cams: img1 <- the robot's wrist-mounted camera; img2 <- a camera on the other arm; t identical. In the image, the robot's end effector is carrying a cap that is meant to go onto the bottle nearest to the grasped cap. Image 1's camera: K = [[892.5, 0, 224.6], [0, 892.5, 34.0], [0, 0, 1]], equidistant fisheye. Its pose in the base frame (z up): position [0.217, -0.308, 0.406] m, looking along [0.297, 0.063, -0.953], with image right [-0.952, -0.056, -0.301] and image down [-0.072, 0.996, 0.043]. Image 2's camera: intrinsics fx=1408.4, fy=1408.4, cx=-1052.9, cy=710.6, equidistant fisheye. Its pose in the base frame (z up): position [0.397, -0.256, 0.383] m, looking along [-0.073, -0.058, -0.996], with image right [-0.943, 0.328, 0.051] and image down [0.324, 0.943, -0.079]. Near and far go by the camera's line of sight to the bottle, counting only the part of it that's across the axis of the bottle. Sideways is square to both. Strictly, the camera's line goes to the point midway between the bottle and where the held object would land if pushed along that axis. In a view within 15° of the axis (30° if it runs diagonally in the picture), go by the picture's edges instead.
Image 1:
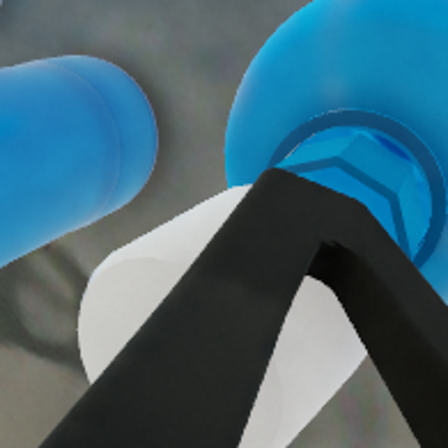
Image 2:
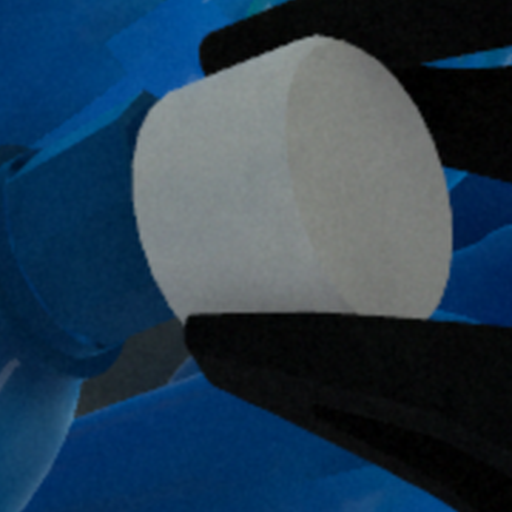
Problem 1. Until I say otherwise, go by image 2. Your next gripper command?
Swing the cap's rear end 6.3 degrees toward the top of the picture and 14.2 degrees further from the camera, pivoting on its leading end. Shift the cap 5 mm toward the top of the picture and 5 mm further from the camera. Then push it straight on.

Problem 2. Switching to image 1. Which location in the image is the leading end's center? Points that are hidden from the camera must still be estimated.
[273, 291]

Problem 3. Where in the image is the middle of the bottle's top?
[323, 243]

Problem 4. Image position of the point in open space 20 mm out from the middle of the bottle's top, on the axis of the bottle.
[289, 287]

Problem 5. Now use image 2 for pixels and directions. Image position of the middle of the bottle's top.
[185, 191]

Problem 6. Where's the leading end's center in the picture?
[228, 222]

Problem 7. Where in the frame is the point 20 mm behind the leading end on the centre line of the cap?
[348, 191]

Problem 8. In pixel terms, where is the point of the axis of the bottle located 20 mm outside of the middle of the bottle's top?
[307, 128]

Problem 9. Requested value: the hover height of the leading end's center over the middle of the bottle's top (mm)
7 mm

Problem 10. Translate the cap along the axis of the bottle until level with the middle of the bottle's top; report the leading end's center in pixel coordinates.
[185, 242]

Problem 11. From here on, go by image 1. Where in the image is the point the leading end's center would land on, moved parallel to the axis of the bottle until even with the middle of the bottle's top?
[285, 276]

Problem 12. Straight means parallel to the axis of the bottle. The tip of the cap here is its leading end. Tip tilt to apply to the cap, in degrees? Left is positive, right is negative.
+14.0°

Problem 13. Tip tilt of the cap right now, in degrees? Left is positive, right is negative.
-14.0°
